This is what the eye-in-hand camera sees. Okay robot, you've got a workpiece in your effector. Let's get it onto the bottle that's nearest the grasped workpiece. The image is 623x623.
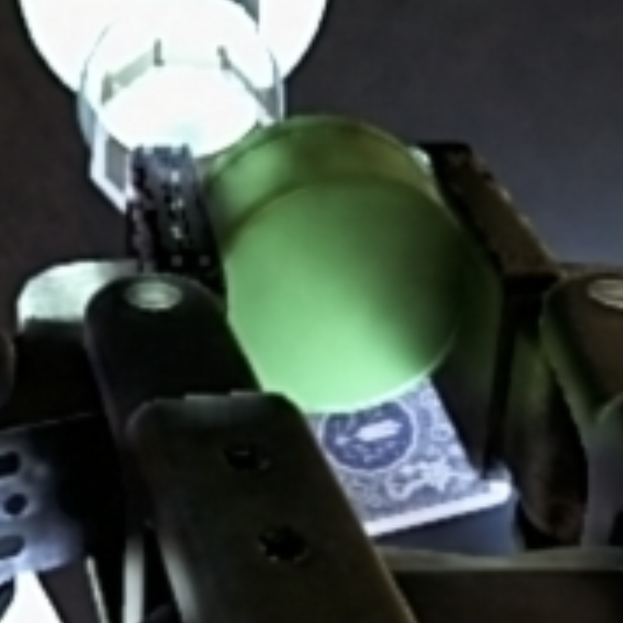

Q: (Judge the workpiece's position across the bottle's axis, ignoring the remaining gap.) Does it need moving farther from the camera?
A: No.
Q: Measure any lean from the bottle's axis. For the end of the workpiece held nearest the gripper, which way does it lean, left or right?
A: right
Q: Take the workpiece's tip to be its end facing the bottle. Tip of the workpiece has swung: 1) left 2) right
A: 1
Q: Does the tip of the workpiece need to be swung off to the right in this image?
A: Yes.
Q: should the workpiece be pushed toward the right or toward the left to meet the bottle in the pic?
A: toward the left
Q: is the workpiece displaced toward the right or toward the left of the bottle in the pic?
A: toward the right
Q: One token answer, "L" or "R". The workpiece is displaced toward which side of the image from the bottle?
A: R
